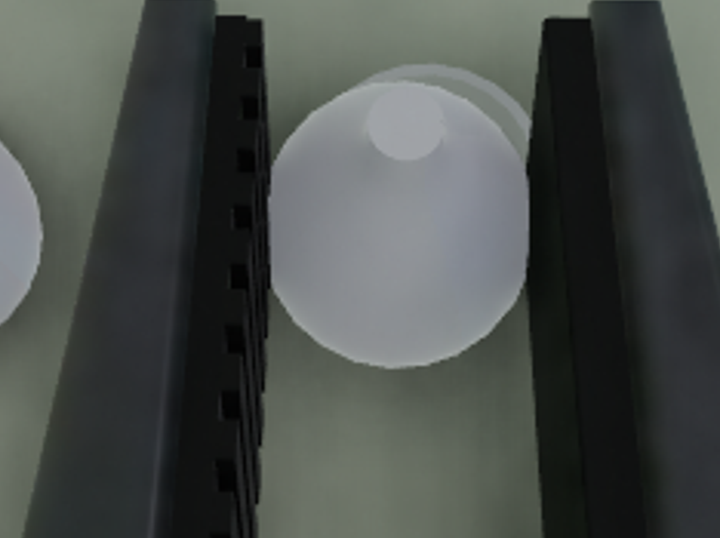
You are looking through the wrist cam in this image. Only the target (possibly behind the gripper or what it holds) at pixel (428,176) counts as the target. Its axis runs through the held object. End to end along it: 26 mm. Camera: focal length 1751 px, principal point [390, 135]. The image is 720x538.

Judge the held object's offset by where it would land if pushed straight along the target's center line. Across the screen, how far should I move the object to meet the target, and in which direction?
1.6 mm to the right

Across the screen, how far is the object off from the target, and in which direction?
1.6 mm to the left

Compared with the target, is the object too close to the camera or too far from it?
Too close
